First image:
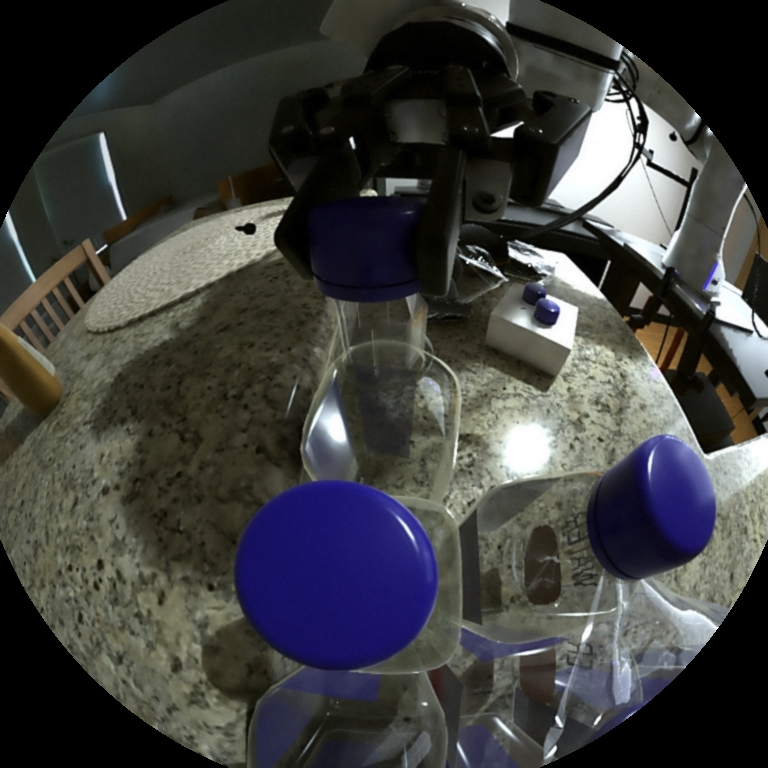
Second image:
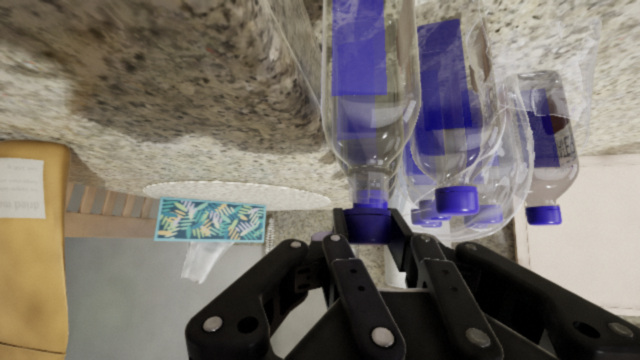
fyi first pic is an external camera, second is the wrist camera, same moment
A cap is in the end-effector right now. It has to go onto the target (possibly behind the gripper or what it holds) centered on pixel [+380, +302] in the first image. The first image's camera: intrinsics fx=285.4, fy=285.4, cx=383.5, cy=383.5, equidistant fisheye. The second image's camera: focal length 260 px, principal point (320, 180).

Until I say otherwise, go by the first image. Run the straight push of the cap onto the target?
Not yet. Swing the cap's back end 3 degrees nearer to the camera, pivoting on its leading end. Move the cap 1.8 mm to the right and 2.7 mm nearer to the camera. Then push it straight on.
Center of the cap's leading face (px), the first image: (372, 275)
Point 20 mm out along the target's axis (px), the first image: (377, 233)
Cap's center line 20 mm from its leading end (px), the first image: (369, 202)
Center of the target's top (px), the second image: (368, 201)
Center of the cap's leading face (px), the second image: (365, 211)
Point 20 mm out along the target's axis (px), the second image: (369, 232)
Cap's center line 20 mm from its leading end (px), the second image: (366, 244)
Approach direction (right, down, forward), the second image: [0.02, -0.97, 0.22]
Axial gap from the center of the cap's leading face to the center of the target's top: 7.1 mm
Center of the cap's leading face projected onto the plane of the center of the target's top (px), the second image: (365, 200)
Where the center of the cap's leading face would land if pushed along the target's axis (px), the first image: (373, 297)
